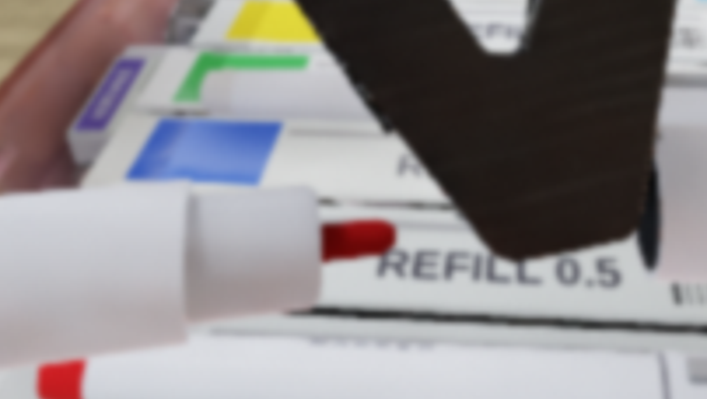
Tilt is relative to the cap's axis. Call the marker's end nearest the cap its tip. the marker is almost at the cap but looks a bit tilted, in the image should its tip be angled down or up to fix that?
its tip should be angled down.

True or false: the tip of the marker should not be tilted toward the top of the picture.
True

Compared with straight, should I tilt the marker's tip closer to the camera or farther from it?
Closer to the camera.

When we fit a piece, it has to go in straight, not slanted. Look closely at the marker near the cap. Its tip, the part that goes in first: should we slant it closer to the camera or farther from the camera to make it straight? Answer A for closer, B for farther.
A

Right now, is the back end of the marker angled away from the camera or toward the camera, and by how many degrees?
Toward the camera, 14.1 degrees

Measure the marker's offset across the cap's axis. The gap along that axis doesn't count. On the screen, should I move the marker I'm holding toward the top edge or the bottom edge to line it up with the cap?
top

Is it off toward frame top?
No

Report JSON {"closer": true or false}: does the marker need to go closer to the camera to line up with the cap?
{"closer": true}

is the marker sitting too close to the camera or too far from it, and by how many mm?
too far from the camera, 4.2 mm
